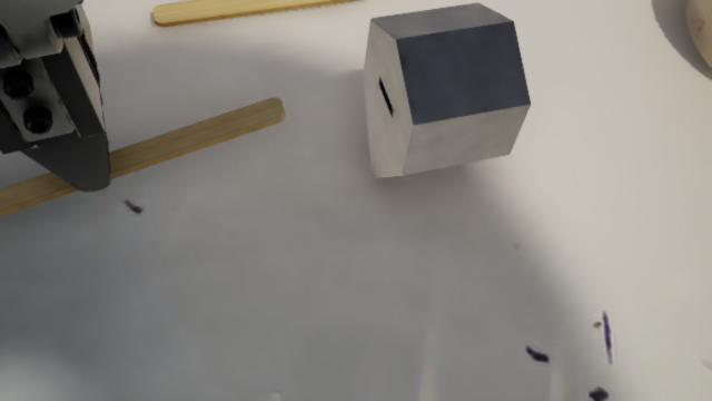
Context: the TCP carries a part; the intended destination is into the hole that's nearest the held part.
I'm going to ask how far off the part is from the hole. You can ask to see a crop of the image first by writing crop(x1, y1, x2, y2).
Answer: crop(110, 0, 470, 360)
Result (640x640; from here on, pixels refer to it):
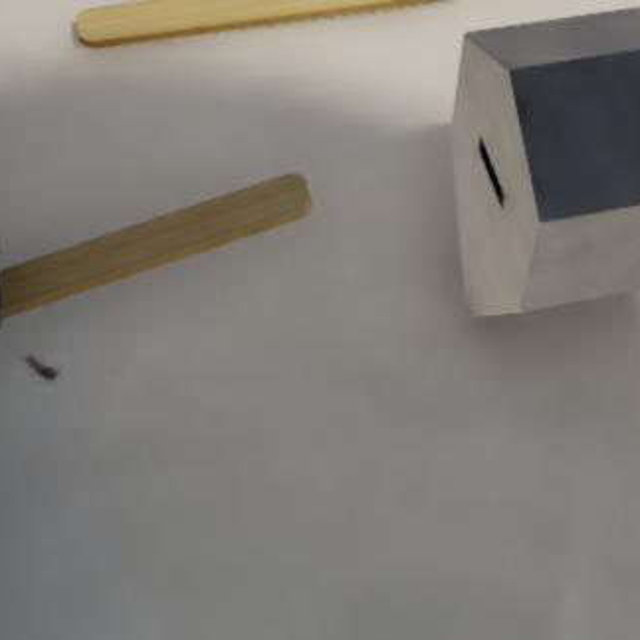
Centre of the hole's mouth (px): (491, 172)
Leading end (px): (309, 190)
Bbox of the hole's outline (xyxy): [480, 141, 502, 203]
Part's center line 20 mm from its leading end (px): (171, 237)
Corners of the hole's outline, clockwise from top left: (482, 141), (502, 192), (500, 203), (480, 153)
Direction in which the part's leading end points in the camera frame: [0.95, -0.32, 0.01]
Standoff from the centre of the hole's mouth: 25 mm
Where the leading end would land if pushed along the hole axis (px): (482, 161)

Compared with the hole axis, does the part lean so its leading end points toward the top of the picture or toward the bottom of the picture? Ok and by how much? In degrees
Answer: 9° up

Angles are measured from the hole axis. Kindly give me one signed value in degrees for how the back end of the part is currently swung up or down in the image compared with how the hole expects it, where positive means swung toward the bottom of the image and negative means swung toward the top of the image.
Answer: +9°

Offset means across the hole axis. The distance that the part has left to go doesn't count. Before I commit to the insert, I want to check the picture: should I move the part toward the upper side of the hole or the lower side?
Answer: Move it toward the lower side in the picture.

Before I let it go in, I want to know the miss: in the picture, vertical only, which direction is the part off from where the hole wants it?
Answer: Up

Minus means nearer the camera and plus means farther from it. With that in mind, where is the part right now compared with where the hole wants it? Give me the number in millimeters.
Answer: +4 mm

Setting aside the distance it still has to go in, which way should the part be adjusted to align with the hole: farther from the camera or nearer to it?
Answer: Nearer

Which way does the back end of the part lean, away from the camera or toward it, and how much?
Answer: Away from the camera, 11 degrees.

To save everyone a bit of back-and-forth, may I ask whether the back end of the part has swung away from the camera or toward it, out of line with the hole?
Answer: Away

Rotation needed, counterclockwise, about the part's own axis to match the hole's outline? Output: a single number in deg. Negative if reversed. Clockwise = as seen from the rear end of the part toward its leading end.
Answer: -15
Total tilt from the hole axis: 14°
